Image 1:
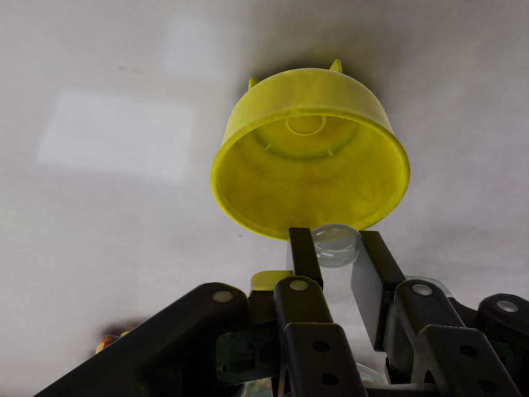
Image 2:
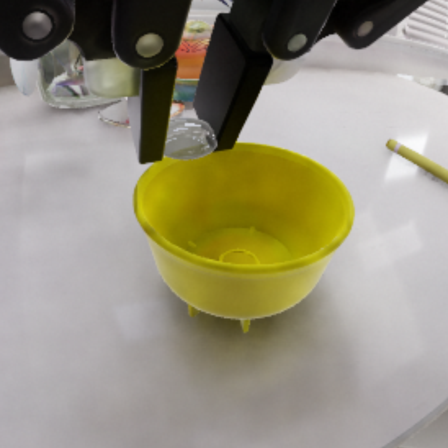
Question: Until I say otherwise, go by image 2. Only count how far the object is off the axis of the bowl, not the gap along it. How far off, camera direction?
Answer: 14.7 mm too far from the camera.
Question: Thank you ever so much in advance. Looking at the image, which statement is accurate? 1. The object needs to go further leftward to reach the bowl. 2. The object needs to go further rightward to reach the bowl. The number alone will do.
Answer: 2
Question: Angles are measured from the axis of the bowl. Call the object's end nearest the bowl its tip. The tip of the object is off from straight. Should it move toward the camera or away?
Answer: toward
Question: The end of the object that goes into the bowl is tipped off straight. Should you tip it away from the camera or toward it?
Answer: toward
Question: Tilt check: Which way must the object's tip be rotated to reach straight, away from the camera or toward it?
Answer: The tip must be rotated 3.2° toward the camera.
